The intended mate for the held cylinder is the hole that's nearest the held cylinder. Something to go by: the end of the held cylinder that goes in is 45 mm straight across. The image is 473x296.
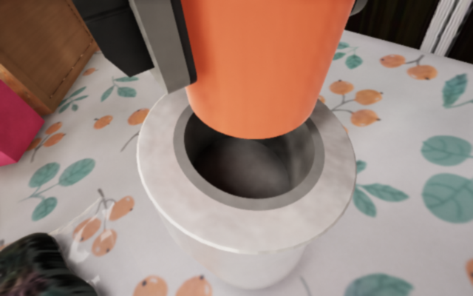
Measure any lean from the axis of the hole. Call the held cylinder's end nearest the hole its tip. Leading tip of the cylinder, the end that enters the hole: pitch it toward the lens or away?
Toward the lens
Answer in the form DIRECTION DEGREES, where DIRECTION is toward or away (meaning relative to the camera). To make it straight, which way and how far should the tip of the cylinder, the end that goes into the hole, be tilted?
toward 2.4
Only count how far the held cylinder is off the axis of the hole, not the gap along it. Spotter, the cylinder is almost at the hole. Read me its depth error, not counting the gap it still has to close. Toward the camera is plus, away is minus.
-11 mm
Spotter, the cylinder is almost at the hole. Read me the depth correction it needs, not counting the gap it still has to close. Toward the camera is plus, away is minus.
+11 mm
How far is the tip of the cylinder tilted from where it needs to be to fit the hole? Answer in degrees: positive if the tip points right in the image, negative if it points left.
+6.6°
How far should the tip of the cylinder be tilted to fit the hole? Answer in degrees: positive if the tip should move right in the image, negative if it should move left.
-6.6°
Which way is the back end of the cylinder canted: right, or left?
It's canted left.
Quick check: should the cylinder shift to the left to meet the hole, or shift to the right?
It should shift to the right.
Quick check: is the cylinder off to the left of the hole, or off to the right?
It's off to the left.
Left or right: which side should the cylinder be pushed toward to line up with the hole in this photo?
right
